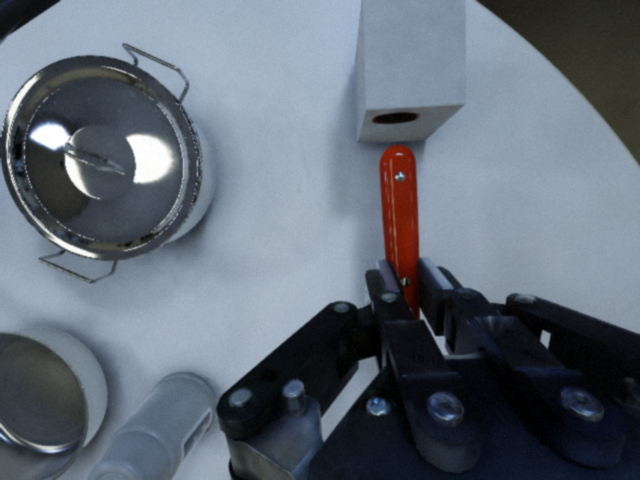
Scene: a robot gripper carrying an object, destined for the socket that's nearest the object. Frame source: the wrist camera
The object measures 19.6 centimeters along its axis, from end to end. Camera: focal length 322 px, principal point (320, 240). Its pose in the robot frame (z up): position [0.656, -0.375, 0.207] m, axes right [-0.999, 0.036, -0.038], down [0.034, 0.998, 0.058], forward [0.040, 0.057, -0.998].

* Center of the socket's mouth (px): (395, 118)
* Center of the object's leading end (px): (396, 145)
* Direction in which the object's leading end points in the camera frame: [-0.05, -1.00, -0.01]
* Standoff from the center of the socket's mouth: 12.0 mm
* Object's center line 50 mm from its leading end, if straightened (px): (398, 246)
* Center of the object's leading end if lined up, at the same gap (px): (396, 143)
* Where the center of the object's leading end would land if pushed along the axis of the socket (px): (395, 120)

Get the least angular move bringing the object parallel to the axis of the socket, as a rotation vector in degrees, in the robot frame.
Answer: [-3, 0, -1]

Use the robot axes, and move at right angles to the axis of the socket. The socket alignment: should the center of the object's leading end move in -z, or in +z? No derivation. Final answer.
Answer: +z

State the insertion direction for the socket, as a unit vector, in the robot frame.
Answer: [0.00, -1.00, 0.00]

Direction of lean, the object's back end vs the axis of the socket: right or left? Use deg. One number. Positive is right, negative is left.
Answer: 1.5

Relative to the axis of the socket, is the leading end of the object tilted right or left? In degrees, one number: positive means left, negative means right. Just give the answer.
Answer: 1.5
